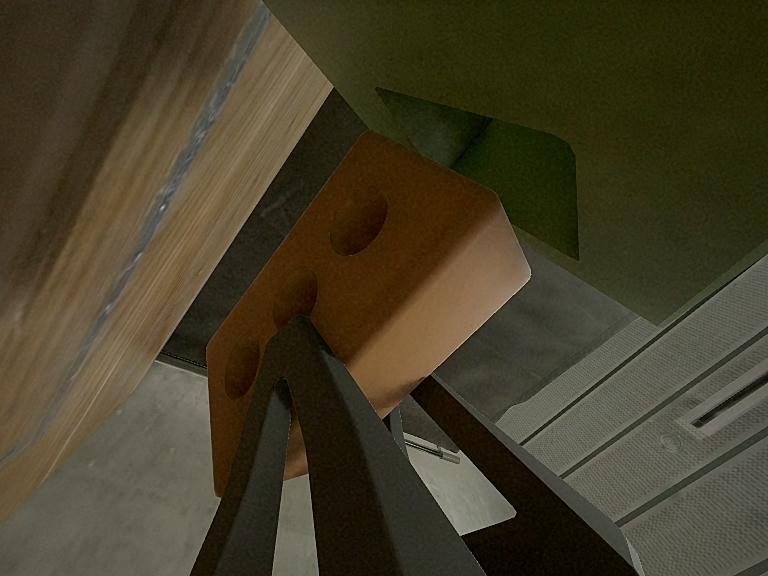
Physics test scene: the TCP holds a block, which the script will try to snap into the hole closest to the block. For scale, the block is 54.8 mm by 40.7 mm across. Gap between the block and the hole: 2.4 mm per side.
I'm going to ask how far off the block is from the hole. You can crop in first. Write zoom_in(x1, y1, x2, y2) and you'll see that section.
zoom_in(240, 0, 640, 400)
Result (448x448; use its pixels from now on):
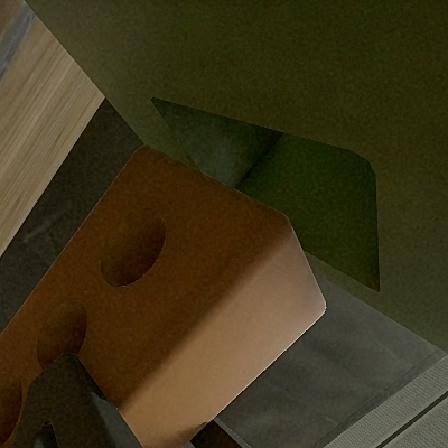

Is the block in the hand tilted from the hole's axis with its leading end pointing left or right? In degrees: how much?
1° right

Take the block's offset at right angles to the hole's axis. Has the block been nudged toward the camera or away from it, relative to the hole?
Away from it

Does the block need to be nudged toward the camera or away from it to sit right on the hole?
Toward it

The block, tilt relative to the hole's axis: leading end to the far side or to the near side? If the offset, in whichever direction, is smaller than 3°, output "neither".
neither
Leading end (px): [235, 219]
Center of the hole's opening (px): [261, 193]
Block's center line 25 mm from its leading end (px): [173, 290]
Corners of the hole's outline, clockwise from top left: [146, 95], [375, 157], [380, 294], [224, 204]
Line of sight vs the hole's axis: 73°
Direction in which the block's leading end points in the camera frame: [0.65, -0.73, -0.22]
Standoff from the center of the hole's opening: 8 mm
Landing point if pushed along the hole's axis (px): [256, 195]
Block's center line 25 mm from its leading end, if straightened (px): [173, 291]
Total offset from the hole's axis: 4 mm
